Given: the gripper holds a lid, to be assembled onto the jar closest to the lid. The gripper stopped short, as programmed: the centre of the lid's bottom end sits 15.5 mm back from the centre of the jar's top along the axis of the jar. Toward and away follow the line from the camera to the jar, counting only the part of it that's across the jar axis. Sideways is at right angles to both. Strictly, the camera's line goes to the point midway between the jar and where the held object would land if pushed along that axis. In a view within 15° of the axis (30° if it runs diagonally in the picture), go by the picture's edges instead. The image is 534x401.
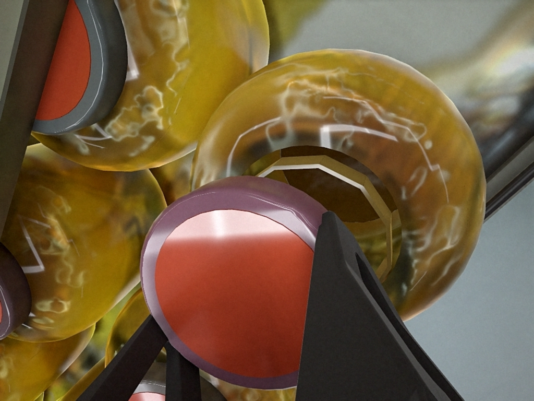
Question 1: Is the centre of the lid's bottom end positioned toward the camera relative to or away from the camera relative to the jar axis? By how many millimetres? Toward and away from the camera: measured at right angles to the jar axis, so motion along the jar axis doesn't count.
11.5 mm away
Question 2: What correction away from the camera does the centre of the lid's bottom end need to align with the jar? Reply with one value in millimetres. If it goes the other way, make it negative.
-11.5
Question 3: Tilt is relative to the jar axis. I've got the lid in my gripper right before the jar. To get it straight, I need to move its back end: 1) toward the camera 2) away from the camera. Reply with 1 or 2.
2
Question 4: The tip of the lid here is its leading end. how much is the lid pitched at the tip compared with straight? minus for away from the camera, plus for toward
-3°
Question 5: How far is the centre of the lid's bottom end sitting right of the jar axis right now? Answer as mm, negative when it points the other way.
-9.7
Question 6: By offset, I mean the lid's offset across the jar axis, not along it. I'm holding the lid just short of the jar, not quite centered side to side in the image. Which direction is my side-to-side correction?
Rightward.
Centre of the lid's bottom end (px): [254, 275]
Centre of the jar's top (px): [303, 245]
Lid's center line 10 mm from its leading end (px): [244, 290]
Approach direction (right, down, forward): [0.31, -0.35, 0.88]
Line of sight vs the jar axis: 30 degrees
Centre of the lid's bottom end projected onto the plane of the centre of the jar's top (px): [267, 254]
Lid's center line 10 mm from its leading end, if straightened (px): [244, 291]
